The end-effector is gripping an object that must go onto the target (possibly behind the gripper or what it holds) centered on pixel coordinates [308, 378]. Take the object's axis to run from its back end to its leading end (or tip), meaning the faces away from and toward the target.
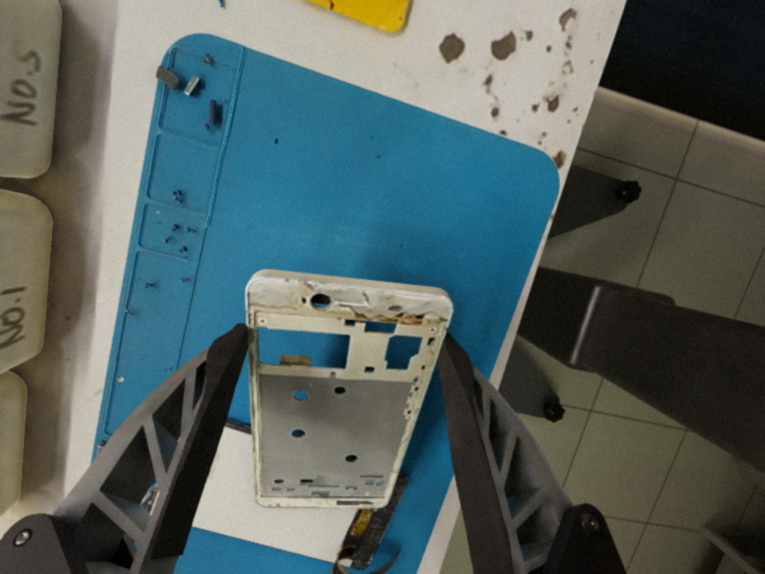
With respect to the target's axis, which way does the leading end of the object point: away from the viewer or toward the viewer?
Toward

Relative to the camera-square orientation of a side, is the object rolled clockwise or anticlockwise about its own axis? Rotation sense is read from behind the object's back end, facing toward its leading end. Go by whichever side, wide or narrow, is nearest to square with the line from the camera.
Clockwise

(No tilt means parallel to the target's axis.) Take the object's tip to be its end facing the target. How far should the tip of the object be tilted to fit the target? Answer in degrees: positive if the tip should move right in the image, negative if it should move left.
+4°

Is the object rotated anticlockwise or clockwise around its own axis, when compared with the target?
Anticlockwise
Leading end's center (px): (336, 414)
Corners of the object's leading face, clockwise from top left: (248, 266), (454, 289), (386, 498), (257, 497)
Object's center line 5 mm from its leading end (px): (336, 423)
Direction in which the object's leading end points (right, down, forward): [-0.08, -0.50, 0.86]
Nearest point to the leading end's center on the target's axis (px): (300, 407)
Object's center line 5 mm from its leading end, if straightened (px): (336, 420)
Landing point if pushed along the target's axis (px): (339, 384)
